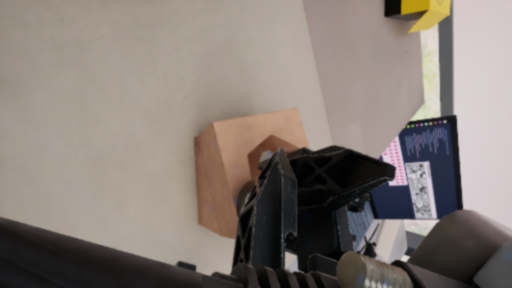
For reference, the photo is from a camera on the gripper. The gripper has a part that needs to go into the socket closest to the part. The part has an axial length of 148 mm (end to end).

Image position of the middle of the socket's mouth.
(277, 168)

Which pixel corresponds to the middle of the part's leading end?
(263, 206)

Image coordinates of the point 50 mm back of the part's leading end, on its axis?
(296, 203)

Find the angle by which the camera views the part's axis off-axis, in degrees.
26.4 deg

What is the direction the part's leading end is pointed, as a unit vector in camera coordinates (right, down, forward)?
[-0.42, 0.22, 0.88]

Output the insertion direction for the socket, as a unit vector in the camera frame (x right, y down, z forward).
[-0.42, 0.20, 0.88]

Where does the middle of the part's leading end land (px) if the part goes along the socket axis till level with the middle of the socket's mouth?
(262, 206)

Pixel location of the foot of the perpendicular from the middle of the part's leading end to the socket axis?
(279, 167)

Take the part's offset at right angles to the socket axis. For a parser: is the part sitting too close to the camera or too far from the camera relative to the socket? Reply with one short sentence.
It is too close to the camera.

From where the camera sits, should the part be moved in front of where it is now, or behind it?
behind

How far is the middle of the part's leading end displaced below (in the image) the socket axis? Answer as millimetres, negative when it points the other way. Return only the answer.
29

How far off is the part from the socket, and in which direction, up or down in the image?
29 mm down

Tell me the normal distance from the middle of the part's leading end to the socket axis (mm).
36 mm
